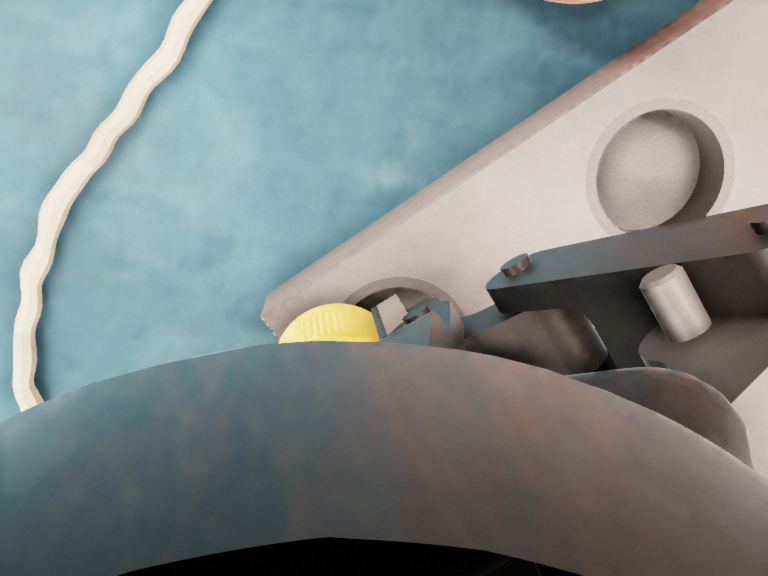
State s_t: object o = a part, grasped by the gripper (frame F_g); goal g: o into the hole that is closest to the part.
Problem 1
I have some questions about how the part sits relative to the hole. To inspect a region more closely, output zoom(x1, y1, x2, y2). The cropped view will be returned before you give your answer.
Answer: zoom(120, 136, 560, 576)
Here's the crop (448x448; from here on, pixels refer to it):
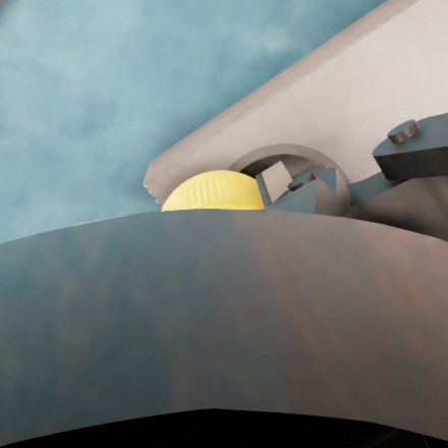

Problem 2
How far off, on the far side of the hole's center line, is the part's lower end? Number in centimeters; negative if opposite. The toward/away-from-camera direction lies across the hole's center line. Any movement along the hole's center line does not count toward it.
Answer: 0.1

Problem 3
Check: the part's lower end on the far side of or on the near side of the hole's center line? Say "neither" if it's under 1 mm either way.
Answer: neither

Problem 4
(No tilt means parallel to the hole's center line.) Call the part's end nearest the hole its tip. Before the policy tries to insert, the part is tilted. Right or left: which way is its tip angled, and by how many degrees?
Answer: Left, 4 degrees

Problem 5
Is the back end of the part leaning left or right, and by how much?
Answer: Right, 4°
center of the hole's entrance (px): (283, 215)
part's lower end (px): (221, 231)
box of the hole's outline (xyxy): [220, 154, 346, 273]
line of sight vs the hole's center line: 21 degrees
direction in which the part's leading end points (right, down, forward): [-0.12, -0.26, 0.96]
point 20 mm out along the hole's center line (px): (290, 247)
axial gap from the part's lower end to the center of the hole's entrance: 0.4 cm
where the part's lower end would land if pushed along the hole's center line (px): (221, 224)
